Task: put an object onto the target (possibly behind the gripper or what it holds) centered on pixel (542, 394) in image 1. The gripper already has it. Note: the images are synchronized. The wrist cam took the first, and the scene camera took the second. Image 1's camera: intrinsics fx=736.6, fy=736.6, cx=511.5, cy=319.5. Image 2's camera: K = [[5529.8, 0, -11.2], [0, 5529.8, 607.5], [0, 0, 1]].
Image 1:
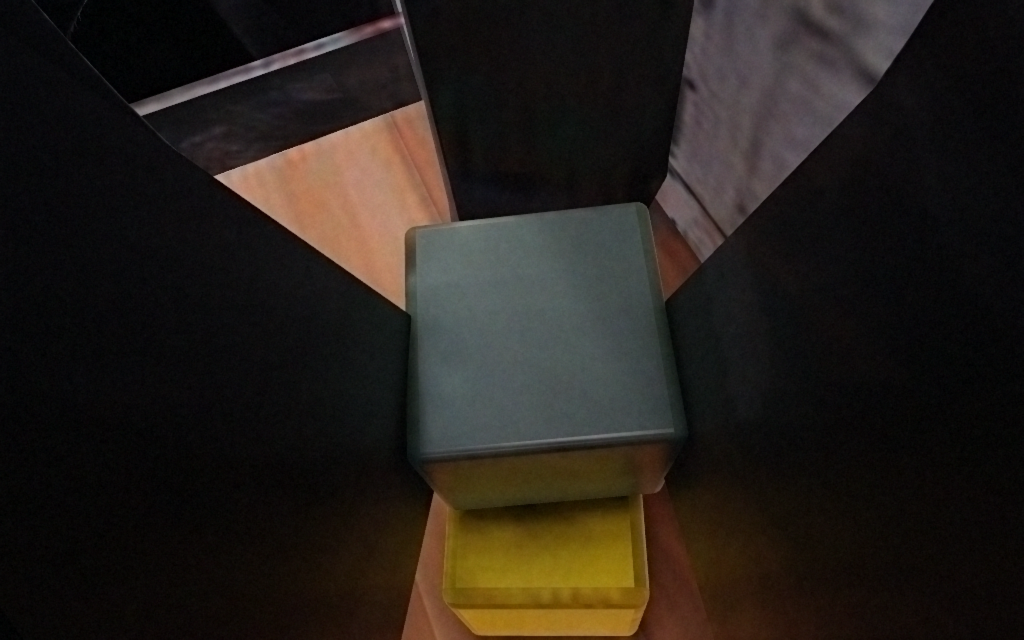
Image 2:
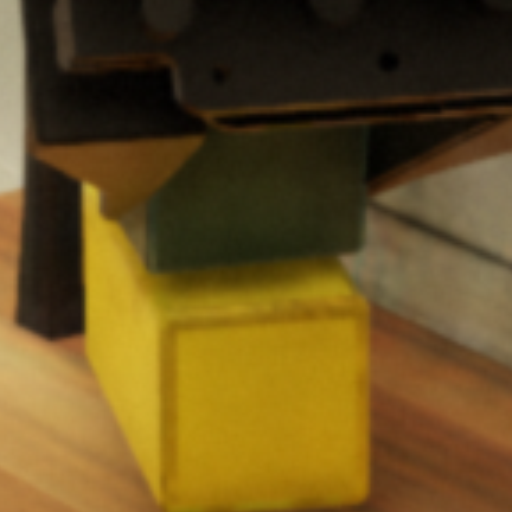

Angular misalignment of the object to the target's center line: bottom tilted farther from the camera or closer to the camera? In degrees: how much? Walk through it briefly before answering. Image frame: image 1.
Bottom at [544, 402]
20 mm back along its center line: [537, 352]
If it were straight, that would be at [536, 337]
The difference has a component of 14.2 px closer to the camera
At about 7.09 px/mm, that's 14.2 / 7.09 = 2.0 mm
Its top leans asin(2.0 / 20) = 6° that way, so its bottom points farther from the camera
So: 6° farther
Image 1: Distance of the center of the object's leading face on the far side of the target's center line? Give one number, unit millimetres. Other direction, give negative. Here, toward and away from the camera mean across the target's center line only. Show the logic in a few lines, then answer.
Image 1: bottom at [544, 402], target at [542, 394]
Image 2: bottom at [227, 221], target at [221, 229]
Let g be the gap along the axis, d the offset away from image 1's camera, and s the offset to the right in image 1
s ≈ 0.2 mm
In image 1 it looks -1.2 mm out along the axis: 0.42 g + 0.91 d = -1.2
In image 2 it looks 1.1 mm out along the axis: 0.94 g + 0.32 d + 0.1 s = 1.1
Solving: g = 1.9 mm, d = -2.2 mm
So: -2.2
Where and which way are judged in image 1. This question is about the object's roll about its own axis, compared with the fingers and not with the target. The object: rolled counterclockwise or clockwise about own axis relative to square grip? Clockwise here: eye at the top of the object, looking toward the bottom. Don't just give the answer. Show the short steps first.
Across its bottom, its midline runs from [444, 412] to [646, 393]
Square in the fingers, that would run from [444, 408] to [646, 397]
So it's rolled about 2° counterclockwise
So: Counterclockwise
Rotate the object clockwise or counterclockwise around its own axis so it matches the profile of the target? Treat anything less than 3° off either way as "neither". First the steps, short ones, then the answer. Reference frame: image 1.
Across its bottom, its midline runs from [444, 412] to [646, 393]
Matched to the target, that would run from [444, 405] to [647, 400]
So it's rolled about 5° counterclockwise
So: Clockwise
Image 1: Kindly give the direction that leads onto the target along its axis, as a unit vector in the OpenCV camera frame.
[0.09, 0.50, 0.86]
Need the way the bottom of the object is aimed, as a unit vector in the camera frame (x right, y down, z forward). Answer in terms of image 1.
[0.09, 0.42, 0.91]
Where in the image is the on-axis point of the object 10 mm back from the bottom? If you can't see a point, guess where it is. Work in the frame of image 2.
[229, 152]
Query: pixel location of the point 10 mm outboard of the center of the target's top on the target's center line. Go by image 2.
[220, 158]
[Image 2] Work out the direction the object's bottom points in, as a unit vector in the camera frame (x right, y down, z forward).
[0.00, 0.87, 0.49]
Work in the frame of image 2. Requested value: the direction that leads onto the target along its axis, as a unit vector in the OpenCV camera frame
[0.02, 0.92, 0.40]
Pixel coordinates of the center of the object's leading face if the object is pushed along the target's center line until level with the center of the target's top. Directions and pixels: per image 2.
[227, 234]
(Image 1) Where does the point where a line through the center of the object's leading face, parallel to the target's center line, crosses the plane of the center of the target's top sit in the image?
[545, 408]
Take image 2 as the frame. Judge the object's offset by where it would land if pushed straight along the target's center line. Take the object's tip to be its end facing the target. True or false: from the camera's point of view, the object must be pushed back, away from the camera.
True
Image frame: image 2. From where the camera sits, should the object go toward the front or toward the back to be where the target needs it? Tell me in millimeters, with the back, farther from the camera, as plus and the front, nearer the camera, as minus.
+2.1 mm
